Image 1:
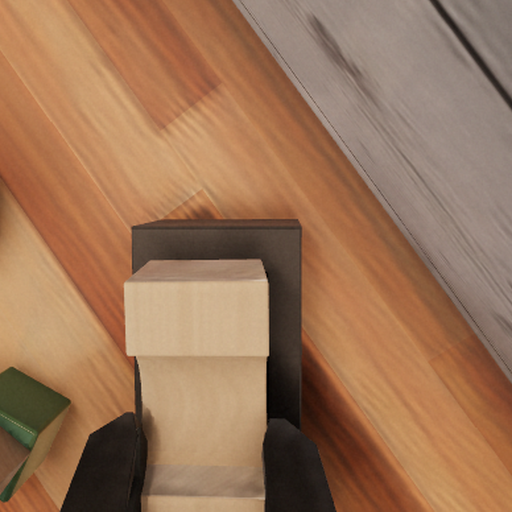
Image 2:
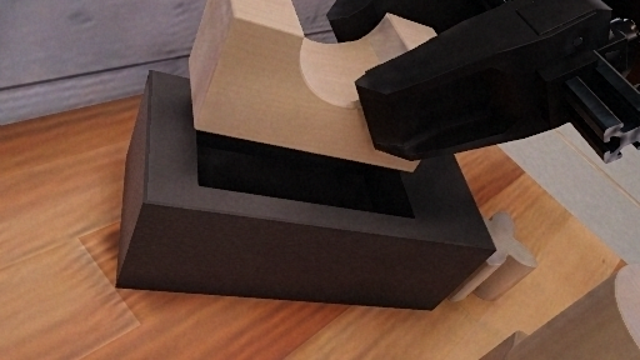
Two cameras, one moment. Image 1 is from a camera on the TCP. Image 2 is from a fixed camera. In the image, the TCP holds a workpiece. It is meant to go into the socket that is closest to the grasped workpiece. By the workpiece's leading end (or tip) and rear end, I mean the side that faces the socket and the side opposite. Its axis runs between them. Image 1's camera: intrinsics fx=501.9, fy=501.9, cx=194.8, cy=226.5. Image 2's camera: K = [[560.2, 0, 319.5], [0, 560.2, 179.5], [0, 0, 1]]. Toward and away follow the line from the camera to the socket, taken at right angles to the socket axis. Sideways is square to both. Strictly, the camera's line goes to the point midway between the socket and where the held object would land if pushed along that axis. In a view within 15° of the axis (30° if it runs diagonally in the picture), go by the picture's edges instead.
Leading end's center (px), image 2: (302,118)
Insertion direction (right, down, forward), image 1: [0.17, -0.07, 0.98]
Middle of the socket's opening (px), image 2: (307,159)
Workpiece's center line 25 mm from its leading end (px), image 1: (200,417)
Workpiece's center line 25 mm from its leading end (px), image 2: (342,38)
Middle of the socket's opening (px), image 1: (211,380)
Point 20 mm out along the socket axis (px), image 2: (336,108)
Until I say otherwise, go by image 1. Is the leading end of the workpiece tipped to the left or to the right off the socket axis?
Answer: Left
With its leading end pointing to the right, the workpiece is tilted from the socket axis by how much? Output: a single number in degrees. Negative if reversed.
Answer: -5
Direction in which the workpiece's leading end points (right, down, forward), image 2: [-0.40, 0.71, 0.58]
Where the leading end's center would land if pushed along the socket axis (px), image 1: (214,356)
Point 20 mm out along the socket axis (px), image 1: (200,410)
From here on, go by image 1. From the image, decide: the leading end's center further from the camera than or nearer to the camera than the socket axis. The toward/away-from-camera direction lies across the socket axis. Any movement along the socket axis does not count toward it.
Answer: Nearer
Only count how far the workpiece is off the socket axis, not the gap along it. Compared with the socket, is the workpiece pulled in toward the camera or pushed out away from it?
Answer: Pulled in
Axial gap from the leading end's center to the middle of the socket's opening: 14 mm
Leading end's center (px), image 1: (207,373)
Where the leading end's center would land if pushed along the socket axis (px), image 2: (283,153)
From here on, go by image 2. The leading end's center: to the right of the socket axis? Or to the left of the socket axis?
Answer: Left
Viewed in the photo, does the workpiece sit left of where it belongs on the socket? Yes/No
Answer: Yes
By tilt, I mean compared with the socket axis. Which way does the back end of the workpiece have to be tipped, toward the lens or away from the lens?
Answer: Toward the lens
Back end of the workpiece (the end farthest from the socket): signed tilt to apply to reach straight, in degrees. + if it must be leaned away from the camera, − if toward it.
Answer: -5°
